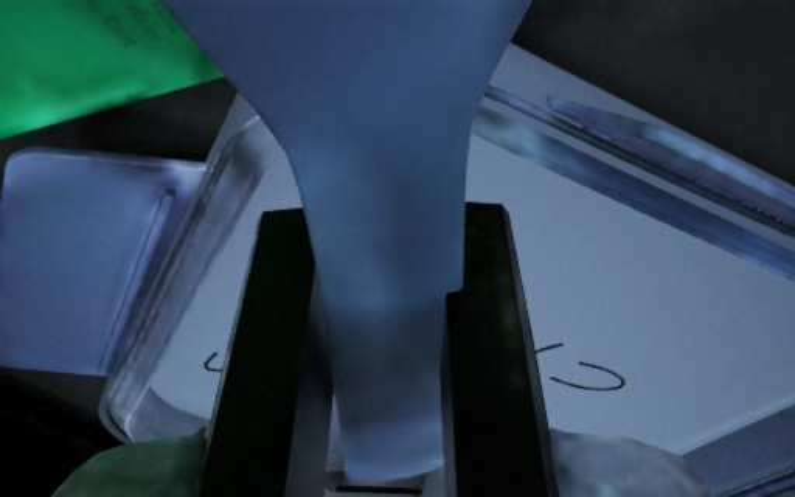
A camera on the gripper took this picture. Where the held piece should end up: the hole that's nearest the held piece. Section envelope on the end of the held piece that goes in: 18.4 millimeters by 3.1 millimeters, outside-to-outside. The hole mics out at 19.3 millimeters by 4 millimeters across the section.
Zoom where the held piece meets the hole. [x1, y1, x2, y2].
[300, 247, 550, 497]
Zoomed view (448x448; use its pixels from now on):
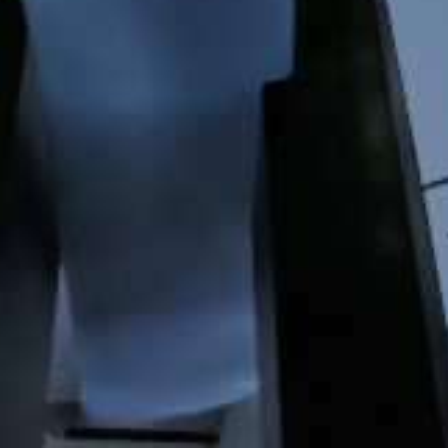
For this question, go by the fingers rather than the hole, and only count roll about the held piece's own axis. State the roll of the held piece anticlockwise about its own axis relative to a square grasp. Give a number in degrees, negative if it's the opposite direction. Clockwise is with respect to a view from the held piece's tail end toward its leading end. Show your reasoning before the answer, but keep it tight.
Across its leading end, its midline runs from (126, 412) to (228, 394)
Square in the fingers, that would run from (125, 404) to (229, 403)
So it's rolled about 10° anticlockwise
Answer: 10
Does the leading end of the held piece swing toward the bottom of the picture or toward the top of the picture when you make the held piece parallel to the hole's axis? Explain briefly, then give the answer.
Leading end at (177, 403)
50 mm back along its center line: (164, 246)
If it were straight, that would be at (169, 307)
The difference has a component of 61.9 px toward the top of the picture
At about 14.37 px/mm, that's 61.9 / 14.37 = 4.3 mm
Its tail end leans asin(4.3 / 50) = 5° that way, so its leading end points toward the bottom of the picture
Answer: Up
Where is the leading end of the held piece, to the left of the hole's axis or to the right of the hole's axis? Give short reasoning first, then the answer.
Leading end at (177, 403), hole at (134, 421)
Gap along the axis ≈ 8.2 mm
Pushed straight in, it lands at (178, 413)
Its miss has a component of 43.7 px to the right
Scale that way ≈ 9.33 px/mm
Offset = 43.7 / 9.33 = 4.7 mm
Answer: Right
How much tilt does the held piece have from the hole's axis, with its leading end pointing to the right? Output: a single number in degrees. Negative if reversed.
0
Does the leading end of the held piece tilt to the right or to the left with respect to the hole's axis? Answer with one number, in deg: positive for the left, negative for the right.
0
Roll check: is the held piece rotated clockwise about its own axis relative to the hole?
No
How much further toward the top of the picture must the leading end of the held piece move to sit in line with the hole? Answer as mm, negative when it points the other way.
-0.8
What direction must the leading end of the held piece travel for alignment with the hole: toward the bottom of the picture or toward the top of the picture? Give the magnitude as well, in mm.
0.8 mm down
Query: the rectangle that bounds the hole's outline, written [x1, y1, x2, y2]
[43, 399, 225, 444]
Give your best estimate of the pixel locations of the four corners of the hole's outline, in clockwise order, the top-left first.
(46, 399), (225, 406), (224, 444), (43, 437)
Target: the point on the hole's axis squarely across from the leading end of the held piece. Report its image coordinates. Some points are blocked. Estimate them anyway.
(131, 412)
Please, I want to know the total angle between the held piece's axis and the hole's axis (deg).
5
